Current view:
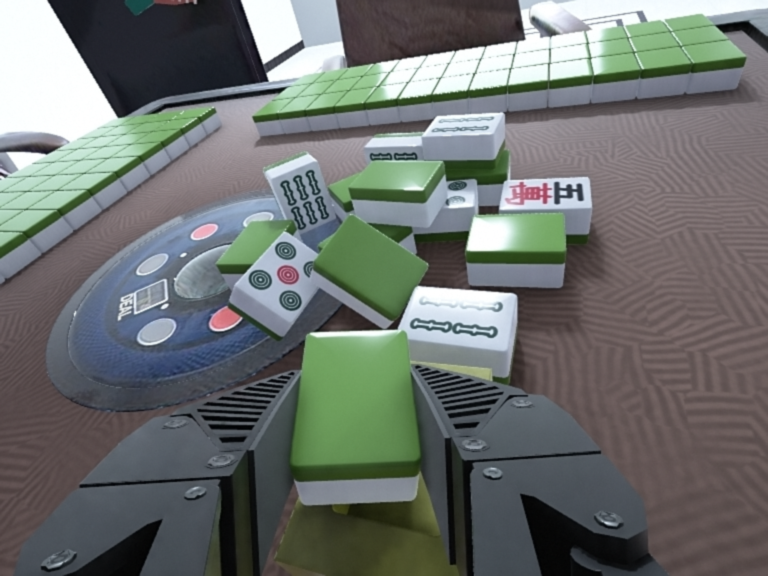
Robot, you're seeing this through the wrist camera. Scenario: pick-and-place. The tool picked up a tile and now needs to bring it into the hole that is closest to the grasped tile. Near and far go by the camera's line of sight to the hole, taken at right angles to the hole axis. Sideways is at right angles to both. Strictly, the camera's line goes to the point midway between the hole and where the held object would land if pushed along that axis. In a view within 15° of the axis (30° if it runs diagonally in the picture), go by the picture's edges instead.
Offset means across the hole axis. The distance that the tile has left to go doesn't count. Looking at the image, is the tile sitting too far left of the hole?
Yes
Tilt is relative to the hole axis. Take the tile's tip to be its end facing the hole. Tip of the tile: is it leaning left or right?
Left.
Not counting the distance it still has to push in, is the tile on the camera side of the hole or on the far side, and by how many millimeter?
On the far side, 9 mm.
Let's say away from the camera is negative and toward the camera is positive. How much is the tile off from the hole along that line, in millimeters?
-9 mm
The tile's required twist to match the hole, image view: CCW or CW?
CW
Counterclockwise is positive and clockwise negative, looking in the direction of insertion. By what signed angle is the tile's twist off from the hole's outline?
+18°
